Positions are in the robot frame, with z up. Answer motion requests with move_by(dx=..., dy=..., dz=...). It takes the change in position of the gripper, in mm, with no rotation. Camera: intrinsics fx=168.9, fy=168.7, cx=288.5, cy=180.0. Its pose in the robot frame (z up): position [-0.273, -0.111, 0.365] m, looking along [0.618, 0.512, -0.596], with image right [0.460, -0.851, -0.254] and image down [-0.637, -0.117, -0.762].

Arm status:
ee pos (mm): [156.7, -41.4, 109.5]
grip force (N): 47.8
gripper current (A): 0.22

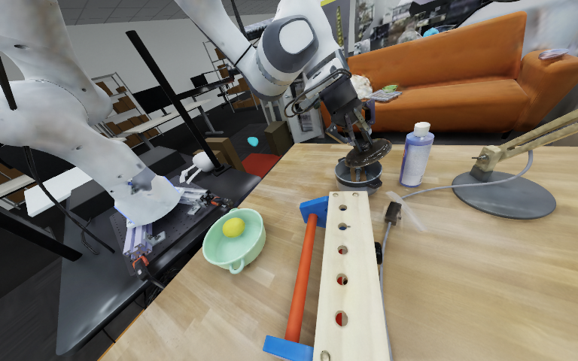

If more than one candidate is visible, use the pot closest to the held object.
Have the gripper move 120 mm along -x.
move_by(dx=-120.0, dy=0.0, dz=0.0)
